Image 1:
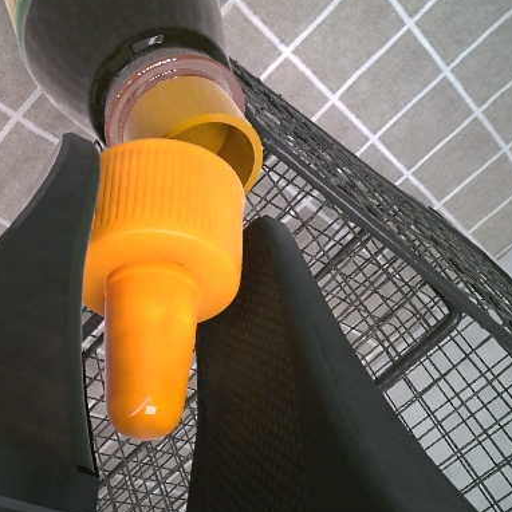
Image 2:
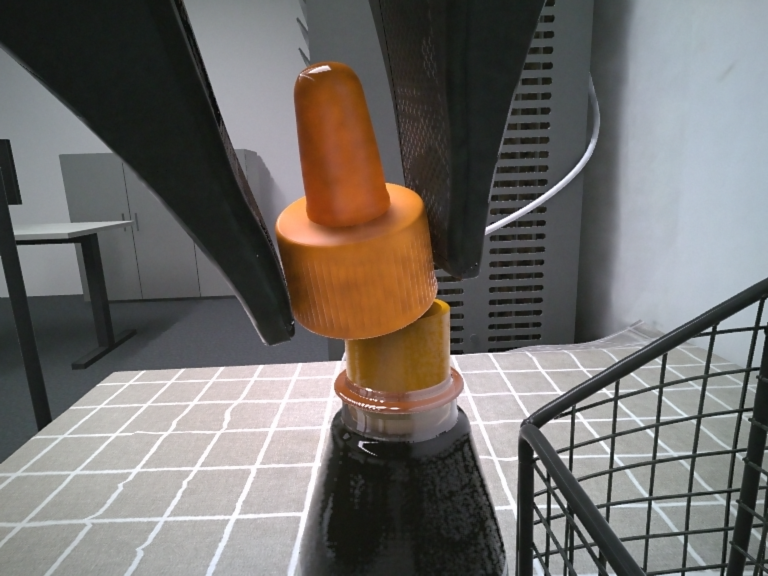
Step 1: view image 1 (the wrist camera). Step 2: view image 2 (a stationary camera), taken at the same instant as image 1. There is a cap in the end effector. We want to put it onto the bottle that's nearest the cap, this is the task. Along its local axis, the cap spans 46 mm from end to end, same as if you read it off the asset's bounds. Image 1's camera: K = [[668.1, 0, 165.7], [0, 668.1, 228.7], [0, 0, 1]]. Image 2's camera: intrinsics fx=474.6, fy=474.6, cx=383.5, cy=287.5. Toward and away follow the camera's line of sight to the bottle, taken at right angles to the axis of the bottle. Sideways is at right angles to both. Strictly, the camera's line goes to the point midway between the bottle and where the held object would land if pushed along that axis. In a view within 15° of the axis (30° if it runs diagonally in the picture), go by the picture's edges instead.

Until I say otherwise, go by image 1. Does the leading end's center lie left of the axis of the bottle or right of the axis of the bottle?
left
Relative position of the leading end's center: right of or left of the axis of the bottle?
left
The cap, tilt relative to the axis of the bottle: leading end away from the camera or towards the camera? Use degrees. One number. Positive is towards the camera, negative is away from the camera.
3
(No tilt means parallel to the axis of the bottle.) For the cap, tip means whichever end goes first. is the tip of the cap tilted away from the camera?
no
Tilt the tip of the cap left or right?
Left
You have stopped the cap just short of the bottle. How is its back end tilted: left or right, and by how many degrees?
Left, 21°
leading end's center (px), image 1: [159, 199]
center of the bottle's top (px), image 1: [203, 170]
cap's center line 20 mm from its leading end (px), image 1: [154, 286]
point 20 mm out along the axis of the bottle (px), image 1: [240, 232]
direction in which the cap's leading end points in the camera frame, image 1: [0.04, -0.77, 0.64]
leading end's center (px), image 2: [364, 293]
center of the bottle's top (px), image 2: [396, 307]
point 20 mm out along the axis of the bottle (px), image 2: [394, 222]
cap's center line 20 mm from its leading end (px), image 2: [349, 208]
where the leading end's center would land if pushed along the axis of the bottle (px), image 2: [365, 318]
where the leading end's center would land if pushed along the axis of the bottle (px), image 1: [151, 181]
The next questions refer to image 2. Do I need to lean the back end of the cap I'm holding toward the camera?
No.
